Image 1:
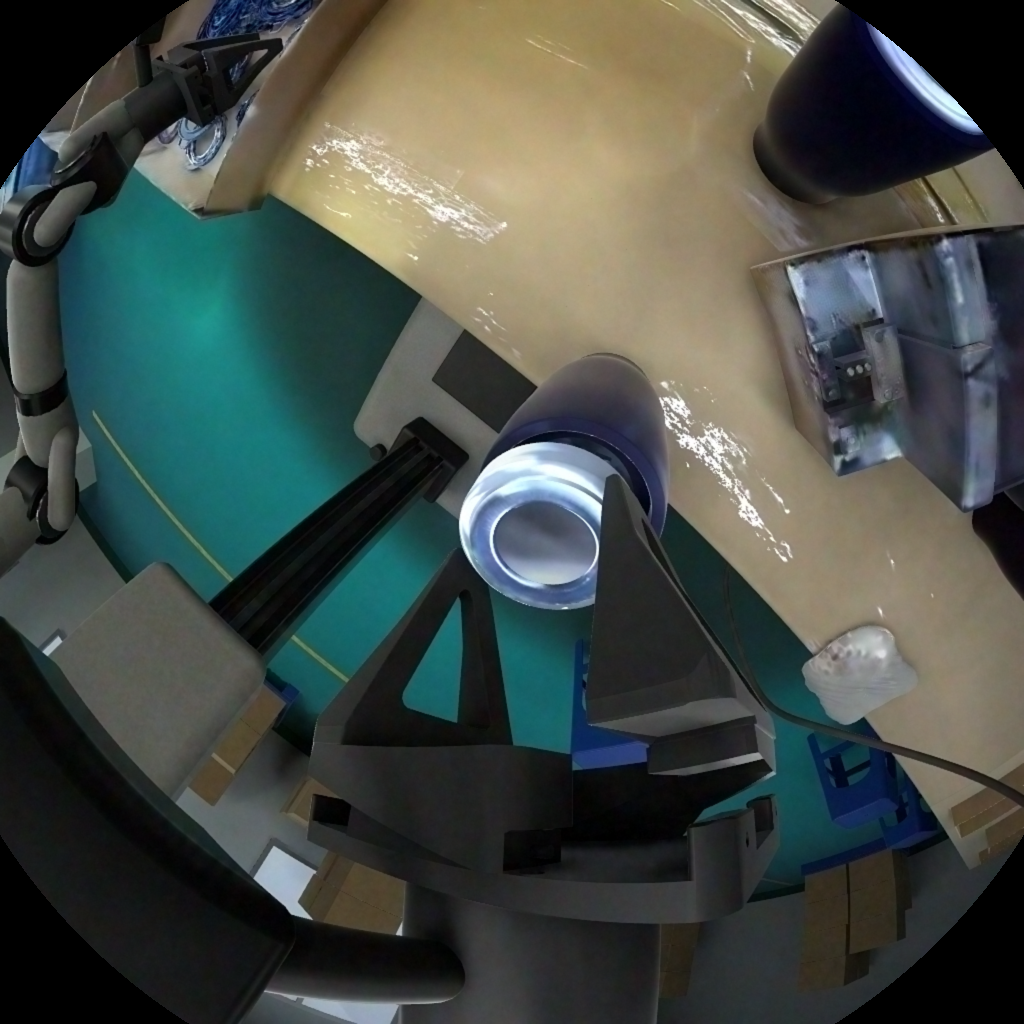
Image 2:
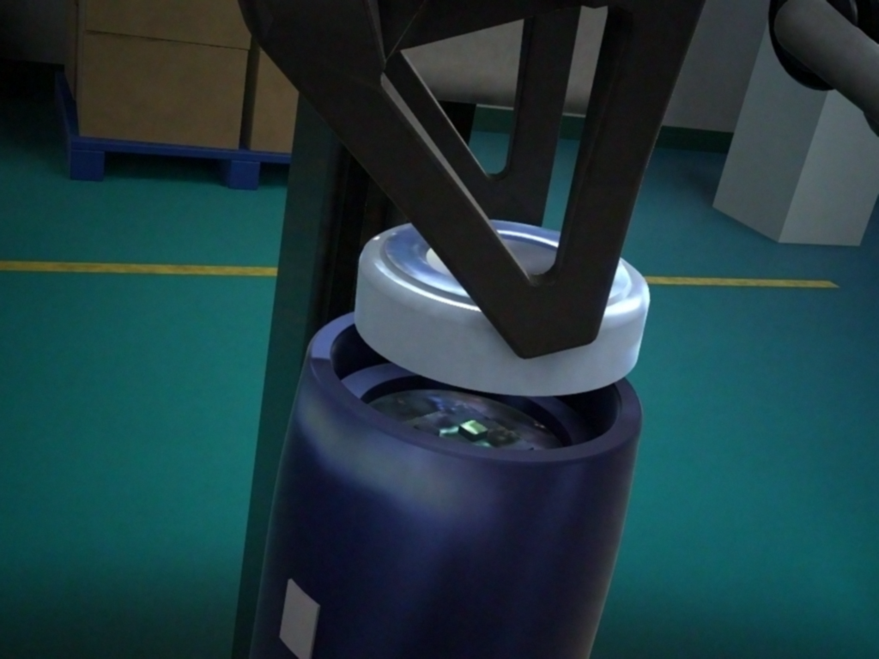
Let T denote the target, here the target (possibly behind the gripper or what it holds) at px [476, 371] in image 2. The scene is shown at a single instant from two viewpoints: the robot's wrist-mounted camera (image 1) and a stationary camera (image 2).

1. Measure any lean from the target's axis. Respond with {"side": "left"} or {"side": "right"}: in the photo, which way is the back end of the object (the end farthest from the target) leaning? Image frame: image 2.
{"side": "left"}
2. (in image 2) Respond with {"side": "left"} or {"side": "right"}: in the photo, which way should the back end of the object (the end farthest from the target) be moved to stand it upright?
{"side": "right"}
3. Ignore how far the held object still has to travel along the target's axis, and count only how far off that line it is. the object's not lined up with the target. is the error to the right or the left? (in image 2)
to the right
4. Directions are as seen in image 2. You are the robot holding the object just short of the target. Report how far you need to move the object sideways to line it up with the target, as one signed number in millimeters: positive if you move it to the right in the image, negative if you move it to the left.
-2.0 mm
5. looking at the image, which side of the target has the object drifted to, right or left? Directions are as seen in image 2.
right
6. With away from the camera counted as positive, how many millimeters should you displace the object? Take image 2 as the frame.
-3.0 mm
